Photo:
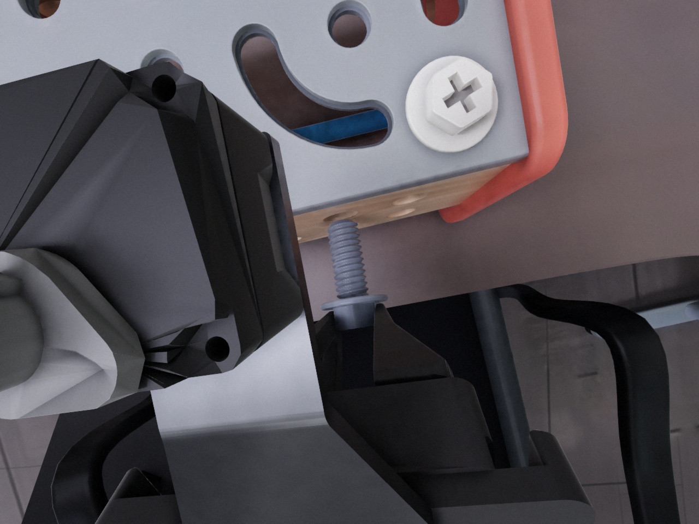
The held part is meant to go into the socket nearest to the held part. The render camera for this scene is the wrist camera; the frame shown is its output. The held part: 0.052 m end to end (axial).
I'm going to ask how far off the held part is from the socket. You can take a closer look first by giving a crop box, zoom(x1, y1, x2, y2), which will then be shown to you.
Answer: zoom(280, 180, 440, 340)
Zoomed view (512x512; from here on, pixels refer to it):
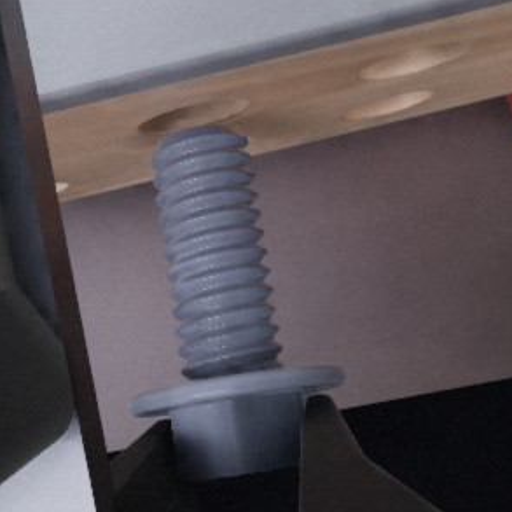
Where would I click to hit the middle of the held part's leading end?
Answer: [200, 137]
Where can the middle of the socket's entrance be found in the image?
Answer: [192, 116]
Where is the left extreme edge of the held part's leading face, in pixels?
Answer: [155, 145]
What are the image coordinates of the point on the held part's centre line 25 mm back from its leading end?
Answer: [224, 293]
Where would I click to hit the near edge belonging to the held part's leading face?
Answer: [197, 124]
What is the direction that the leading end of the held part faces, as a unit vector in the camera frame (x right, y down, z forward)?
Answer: [-0.15, -0.97, 0.17]
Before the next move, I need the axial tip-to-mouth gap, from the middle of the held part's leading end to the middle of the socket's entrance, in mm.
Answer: 2.8
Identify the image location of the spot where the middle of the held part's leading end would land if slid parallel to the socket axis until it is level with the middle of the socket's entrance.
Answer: [196, 120]
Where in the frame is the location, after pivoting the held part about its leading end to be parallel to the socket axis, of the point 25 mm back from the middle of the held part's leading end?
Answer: [237, 292]
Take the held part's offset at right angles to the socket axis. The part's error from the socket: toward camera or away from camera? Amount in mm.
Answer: Away from camera, 3.9 mm.
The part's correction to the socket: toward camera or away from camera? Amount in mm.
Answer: Toward camera, 3.9 mm.
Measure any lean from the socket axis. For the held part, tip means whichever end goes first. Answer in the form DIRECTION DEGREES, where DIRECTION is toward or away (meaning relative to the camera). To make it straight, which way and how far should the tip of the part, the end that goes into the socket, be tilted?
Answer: toward 7
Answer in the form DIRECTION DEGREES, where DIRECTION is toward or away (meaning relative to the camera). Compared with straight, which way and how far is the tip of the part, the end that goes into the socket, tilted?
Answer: away 7
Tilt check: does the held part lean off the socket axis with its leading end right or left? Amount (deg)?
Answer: 5° right
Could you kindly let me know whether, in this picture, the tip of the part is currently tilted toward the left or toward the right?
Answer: The tip is tilted toward the right.
